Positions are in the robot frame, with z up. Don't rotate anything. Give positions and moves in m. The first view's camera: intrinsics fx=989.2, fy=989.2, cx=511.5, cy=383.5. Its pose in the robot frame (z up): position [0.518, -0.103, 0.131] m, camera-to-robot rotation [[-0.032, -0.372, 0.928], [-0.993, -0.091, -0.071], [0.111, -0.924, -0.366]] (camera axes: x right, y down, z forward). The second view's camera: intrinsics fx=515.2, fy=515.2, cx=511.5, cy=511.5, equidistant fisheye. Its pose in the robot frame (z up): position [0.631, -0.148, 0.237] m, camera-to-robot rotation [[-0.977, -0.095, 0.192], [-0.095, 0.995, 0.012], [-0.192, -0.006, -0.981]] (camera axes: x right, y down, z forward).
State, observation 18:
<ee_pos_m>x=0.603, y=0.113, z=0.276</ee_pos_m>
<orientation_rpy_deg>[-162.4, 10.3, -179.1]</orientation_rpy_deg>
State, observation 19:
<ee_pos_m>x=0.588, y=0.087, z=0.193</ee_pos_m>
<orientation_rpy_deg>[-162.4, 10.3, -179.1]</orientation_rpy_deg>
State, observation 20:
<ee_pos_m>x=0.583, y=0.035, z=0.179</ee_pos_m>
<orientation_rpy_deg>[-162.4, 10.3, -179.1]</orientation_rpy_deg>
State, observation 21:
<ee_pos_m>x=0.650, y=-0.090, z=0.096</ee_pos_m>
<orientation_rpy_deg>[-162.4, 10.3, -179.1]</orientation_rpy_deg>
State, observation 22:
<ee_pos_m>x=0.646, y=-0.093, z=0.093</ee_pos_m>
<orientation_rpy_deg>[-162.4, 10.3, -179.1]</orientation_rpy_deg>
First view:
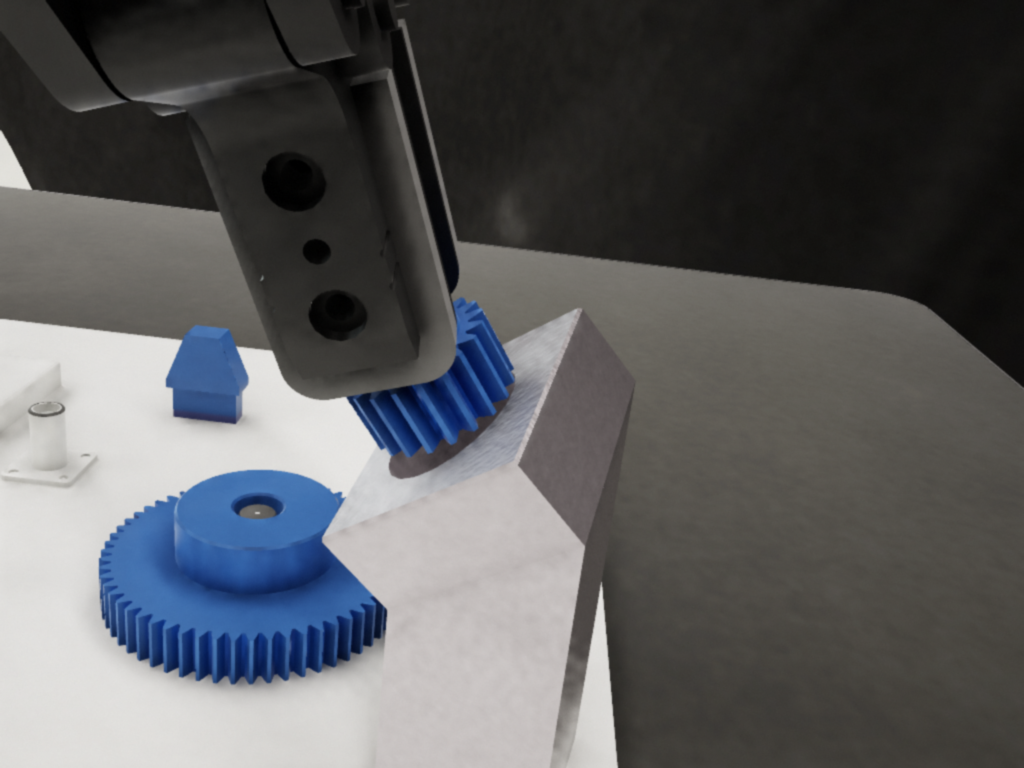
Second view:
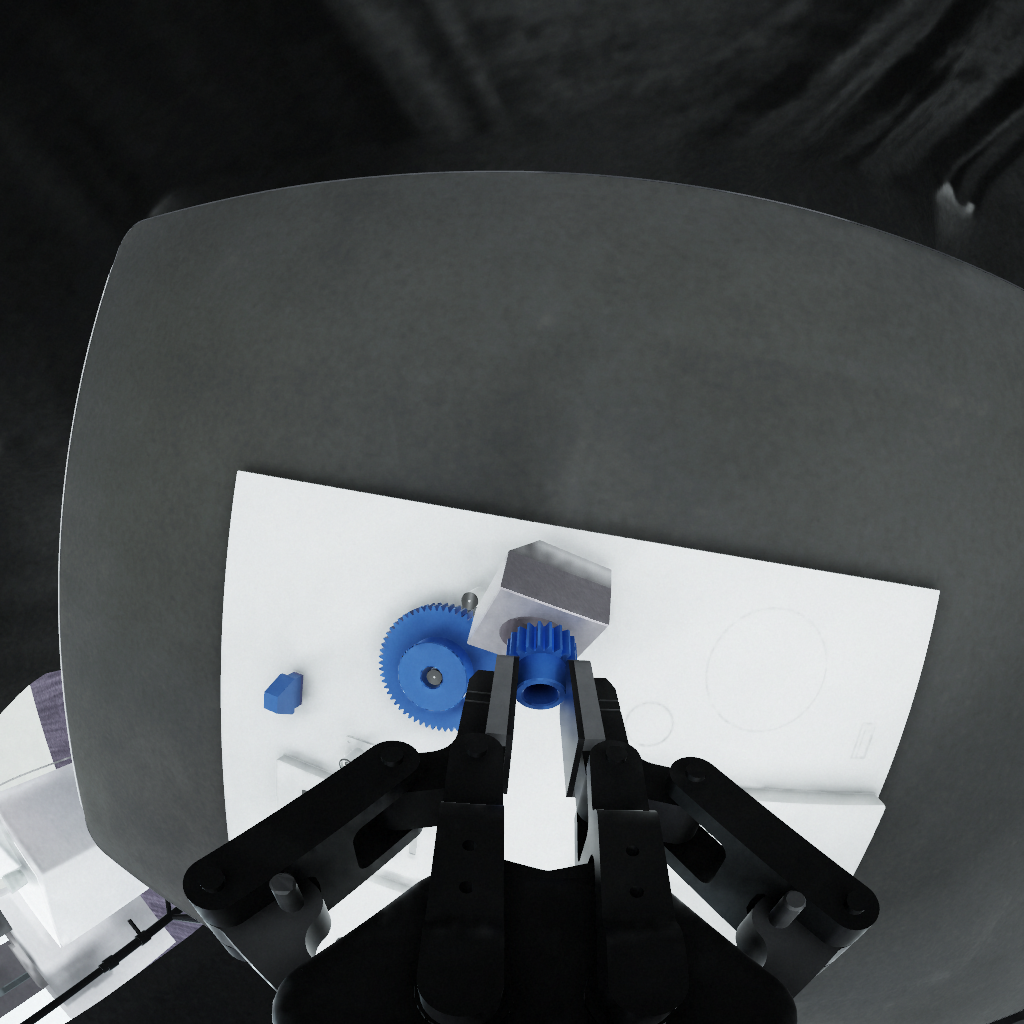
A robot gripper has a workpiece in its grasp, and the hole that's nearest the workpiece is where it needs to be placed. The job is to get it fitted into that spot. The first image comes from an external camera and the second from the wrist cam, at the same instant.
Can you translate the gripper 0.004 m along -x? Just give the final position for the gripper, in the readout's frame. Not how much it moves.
x=0.642, y=-0.093, z=0.093

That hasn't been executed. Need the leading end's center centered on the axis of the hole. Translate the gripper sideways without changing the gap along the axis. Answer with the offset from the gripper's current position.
x=0.003, y=0.002, z=-0.001

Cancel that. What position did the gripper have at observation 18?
x=0.603, y=0.113, z=0.276
